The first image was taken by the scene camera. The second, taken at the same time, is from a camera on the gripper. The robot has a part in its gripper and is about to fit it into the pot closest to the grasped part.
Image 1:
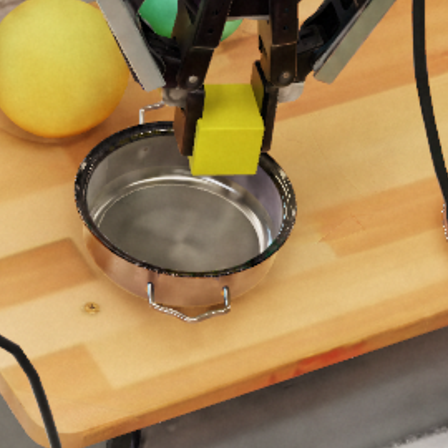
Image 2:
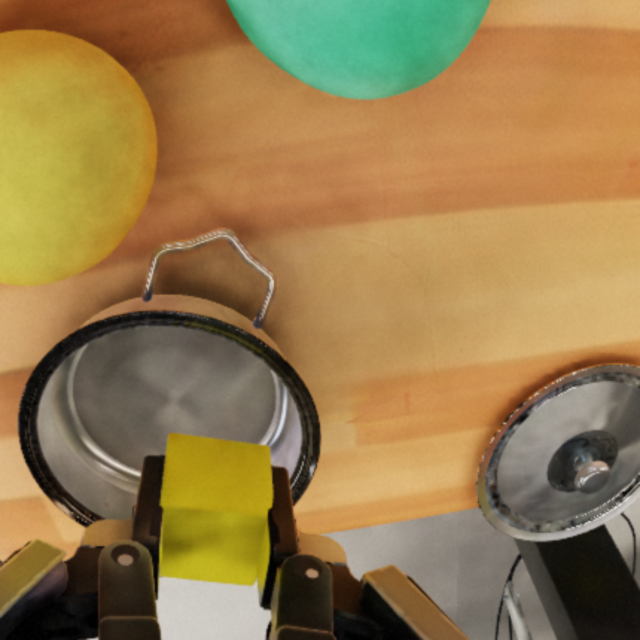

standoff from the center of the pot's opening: 18.8 mm
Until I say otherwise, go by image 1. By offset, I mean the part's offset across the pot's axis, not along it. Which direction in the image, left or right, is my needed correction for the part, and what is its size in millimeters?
Left, 11.5 mm
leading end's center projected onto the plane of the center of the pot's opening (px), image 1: (214, 183)
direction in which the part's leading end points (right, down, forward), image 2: [-0.07, -0.59, 0.80]
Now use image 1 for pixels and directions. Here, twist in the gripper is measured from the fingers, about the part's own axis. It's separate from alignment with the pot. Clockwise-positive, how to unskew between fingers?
-3°
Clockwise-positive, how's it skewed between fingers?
+3°
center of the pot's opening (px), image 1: (186, 196)
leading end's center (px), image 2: (212, 475)
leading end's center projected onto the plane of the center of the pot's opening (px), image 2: (213, 436)
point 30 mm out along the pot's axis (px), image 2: (159, 515)
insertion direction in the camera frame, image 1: [-0.12, 0.68, 0.72]
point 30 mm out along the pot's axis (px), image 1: (193, 148)
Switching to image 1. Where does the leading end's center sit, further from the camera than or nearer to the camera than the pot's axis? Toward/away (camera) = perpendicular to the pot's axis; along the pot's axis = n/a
further
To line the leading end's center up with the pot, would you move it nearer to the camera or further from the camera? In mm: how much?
nearer, 11.6 mm
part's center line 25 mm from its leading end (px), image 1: (226, 112)
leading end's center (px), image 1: (219, 153)
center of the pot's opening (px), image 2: (167, 450)
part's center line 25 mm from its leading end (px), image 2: (210, 537)
